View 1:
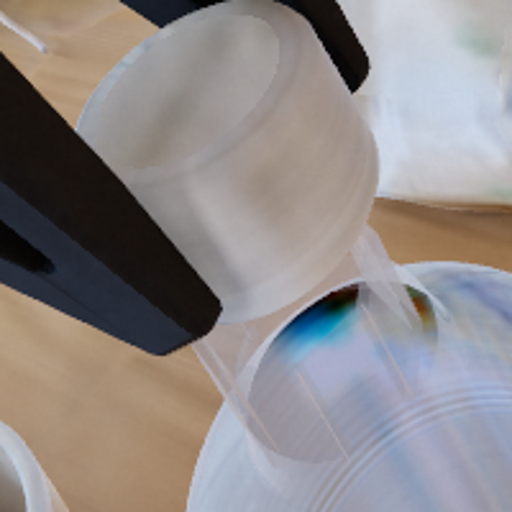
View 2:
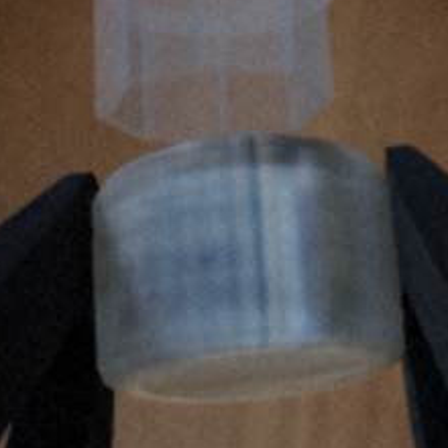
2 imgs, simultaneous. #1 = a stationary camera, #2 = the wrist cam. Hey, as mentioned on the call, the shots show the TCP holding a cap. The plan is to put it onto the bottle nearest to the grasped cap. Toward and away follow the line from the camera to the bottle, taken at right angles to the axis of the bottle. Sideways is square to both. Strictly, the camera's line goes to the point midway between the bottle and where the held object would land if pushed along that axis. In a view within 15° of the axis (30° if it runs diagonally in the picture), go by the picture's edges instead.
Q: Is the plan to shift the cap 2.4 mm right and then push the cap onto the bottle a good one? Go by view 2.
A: No. That move goes the wrong way. Swing the cap's tail end 4° away from the camera, pivoting on its leading end. Move the cap 2.4 mm left. Then guide it straight on.

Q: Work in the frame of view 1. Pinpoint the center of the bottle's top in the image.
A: (278, 280)

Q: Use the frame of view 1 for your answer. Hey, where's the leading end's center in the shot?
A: (265, 215)

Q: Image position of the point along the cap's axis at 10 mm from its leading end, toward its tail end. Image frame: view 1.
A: (225, 150)

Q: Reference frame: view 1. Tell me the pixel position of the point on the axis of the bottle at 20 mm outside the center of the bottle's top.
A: (207, 155)

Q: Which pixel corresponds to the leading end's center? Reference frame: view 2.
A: (242, 182)

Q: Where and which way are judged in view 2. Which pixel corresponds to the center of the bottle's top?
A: (214, 109)

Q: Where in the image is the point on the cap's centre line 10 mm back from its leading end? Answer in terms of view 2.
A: (248, 279)

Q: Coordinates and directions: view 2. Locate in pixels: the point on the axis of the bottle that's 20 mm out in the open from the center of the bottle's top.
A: (223, 305)

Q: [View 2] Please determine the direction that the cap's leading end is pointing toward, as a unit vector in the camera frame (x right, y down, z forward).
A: [-0.09, -0.92, 0.39]

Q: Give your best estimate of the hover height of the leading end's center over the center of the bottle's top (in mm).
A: 7.8

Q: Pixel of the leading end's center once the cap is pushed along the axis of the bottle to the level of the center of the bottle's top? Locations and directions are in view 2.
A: (238, 108)

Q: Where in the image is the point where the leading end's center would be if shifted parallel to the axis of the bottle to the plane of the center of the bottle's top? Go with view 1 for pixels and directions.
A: (291, 262)

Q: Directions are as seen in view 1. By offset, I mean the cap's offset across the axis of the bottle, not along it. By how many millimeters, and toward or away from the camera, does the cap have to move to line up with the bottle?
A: 1.0 mm toward the camera.

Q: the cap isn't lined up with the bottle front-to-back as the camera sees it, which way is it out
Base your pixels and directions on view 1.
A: back, away from the camera
